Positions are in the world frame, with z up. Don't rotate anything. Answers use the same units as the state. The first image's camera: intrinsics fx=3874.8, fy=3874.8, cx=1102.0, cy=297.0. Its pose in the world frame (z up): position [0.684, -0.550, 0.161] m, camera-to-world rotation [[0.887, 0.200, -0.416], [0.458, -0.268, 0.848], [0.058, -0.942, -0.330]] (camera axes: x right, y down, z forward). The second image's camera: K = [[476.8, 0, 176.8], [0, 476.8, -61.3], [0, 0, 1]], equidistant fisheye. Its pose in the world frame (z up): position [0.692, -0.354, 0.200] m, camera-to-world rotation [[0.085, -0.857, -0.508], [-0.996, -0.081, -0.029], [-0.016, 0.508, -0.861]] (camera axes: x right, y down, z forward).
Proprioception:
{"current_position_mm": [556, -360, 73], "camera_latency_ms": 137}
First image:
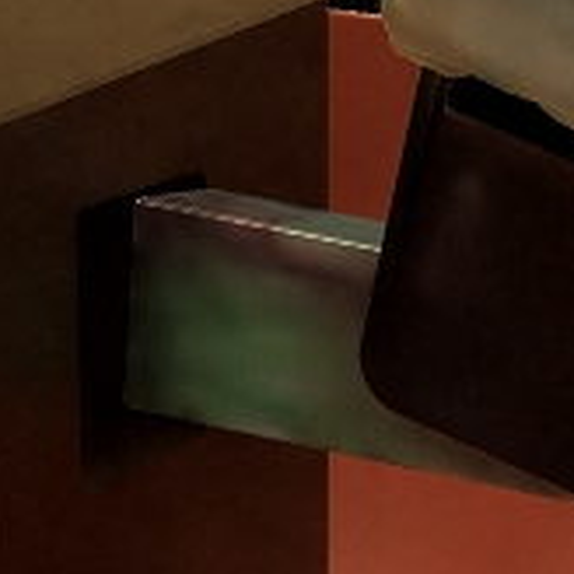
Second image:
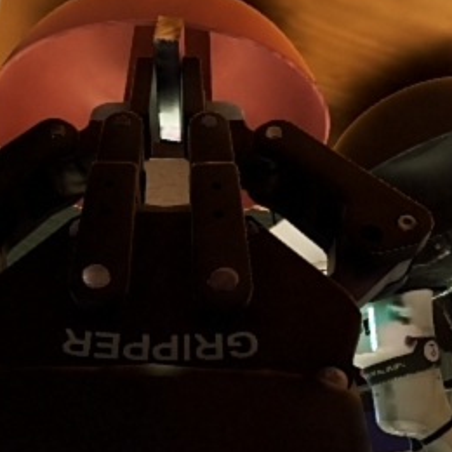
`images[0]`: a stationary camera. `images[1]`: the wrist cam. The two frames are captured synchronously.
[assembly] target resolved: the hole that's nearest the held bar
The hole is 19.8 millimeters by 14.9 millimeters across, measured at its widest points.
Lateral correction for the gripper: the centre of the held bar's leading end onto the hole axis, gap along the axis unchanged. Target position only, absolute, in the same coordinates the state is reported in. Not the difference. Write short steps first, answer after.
Now at [556, -360, 73]
Move by [0, 0, -3]
x: 556 + 0 = 556
y: -360 + 0 = -360
z: 73 - 3 = 70
=> [556, -360, 70]
